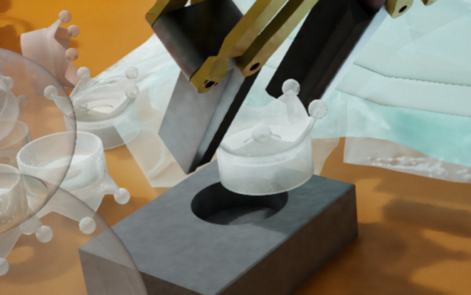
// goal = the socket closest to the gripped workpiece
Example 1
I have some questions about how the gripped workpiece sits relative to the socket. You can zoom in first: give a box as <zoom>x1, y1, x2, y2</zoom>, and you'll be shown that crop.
<zoom>110, 20, 370, 280</zoom>
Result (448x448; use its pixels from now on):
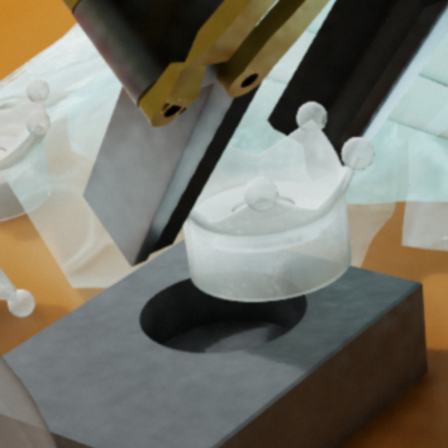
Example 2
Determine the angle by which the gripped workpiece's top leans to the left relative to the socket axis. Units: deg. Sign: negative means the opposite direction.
1
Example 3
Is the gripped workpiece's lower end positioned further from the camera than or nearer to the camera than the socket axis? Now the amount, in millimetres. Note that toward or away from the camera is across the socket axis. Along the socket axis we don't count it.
further, 9.2 mm
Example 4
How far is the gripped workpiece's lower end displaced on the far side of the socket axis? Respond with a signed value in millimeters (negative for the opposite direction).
9.2
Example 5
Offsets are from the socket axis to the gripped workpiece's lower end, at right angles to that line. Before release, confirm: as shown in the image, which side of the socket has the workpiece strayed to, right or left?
Right
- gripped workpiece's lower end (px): (270, 264)
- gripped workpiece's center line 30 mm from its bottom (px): (256, 147)
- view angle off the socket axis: 62°
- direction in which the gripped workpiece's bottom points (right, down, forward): [0.12, 0.91, 0.40]
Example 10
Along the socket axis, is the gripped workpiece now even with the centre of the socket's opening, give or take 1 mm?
no
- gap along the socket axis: 5.7 mm
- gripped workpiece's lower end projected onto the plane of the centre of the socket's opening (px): (273, 286)
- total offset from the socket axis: 15.4 mm
